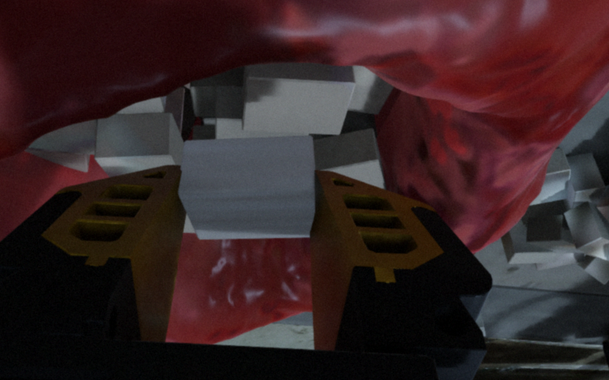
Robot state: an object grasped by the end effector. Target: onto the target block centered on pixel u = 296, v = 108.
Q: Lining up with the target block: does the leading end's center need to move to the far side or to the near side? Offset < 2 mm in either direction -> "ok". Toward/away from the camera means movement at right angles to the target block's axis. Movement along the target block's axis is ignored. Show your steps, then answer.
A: Leading end at [254, 164], target block at [296, 108]
Gap along the axis ≈ 32.0 mm
Pushed straight on, it lands at [253, 84]
Its miss has a component of 26.2 px to the near side
Scale that way ≈ 2.05 px/mm
Offset = 26.2 / 2.05 = 12.8 mm
=> Far side
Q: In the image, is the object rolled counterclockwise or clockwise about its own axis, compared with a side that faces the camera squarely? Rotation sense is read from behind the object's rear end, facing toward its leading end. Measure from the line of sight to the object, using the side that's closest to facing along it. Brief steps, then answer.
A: Across its leading end, its midline runs from [194, 166] to [314, 162]
Square to the camera, that would run from [193, 160] to [314, 168]
So it's rolled about 10° counterclockwise
=> Counterclockwise
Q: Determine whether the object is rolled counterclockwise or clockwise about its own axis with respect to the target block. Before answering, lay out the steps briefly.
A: Across its leading end, its midline runs from [194, 166] to [314, 162]
Matched to the target block, that would run from [193, 159] to [314, 169]
So it's rolled about 12° counterclockwise
=> Counterclockwise
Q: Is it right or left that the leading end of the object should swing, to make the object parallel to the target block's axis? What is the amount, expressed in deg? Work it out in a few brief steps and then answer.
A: Leading end at [254, 164]
10 mm back along its center line: [252, 193]
If it were straight, that would be at [254, 193]
The difference has a component of 2.0 px left
At about 3.54 px/mm, that's 2.0 / 3.54 = 0.6 mm
Its rear end leans asin(0.6 / 10) = 3° that way, so its leading end points right
=> Left, 3°
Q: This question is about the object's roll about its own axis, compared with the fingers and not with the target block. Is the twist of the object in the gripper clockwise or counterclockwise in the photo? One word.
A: counterclockwise
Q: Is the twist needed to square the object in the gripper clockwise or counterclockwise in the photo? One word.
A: clockwise
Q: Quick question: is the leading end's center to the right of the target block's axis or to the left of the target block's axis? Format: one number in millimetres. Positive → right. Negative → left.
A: -13.9
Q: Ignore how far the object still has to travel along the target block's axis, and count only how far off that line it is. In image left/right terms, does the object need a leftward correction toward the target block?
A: No
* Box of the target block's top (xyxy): [241, 77, 357, 136]
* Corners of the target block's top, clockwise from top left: [246, 77], [357, 83], [340, 136], [241, 131]
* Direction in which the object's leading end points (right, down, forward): [0.04, -0.84, 0.55]
